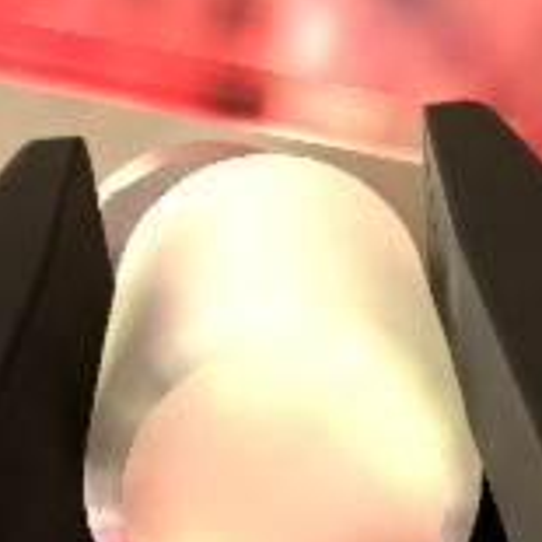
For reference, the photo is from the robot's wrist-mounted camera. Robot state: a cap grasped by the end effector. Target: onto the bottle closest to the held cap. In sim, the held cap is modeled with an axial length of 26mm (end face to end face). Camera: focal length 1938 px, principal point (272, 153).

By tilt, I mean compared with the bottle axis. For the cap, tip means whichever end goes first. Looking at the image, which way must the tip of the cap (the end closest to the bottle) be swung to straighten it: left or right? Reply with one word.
right

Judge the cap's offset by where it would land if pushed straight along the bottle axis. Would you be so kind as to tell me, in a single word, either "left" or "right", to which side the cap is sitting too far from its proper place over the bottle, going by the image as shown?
right

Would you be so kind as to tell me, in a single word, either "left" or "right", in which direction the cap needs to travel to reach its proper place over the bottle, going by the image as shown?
left

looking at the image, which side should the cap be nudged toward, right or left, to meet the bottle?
left

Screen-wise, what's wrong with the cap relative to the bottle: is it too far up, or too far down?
It's too far down on the screen.

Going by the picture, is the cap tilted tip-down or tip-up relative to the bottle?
tip-up
